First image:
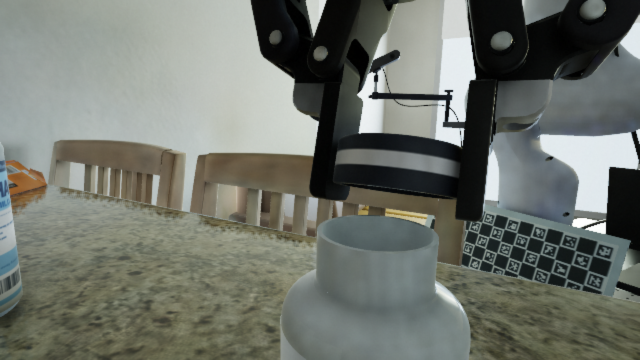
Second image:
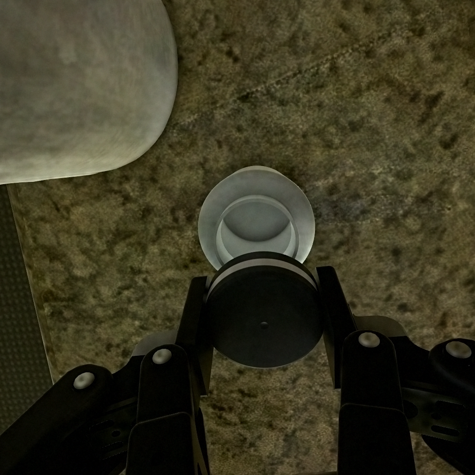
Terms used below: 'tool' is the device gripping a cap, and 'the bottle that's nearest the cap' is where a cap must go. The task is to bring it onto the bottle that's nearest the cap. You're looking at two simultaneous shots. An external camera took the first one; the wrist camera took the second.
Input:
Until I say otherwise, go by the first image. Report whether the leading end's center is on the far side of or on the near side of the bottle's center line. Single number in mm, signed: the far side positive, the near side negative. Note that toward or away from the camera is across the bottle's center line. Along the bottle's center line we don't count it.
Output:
+19
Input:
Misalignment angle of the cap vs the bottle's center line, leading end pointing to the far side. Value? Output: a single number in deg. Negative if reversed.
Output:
-13
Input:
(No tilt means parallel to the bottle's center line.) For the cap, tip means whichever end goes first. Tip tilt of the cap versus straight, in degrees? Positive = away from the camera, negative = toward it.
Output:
-13°
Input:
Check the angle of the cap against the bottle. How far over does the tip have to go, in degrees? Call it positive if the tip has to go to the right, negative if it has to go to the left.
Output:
+4°
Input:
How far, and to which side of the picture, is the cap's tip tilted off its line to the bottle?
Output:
4° to the left
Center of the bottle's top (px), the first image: (376, 230)
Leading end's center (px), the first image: (395, 191)
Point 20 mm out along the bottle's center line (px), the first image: (380, 155)
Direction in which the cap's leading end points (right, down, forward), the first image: [-0.14, 0.99, -0.04]
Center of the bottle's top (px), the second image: (255, 241)
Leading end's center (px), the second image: (263, 299)
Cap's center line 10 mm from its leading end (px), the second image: (263, 316)
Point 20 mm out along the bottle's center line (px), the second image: (255, 256)
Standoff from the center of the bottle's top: 7 mm
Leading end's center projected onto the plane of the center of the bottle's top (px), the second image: (262, 291)
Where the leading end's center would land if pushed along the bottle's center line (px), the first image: (393, 213)
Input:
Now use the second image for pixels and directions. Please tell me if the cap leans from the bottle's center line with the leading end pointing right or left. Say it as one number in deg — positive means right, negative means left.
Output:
-1
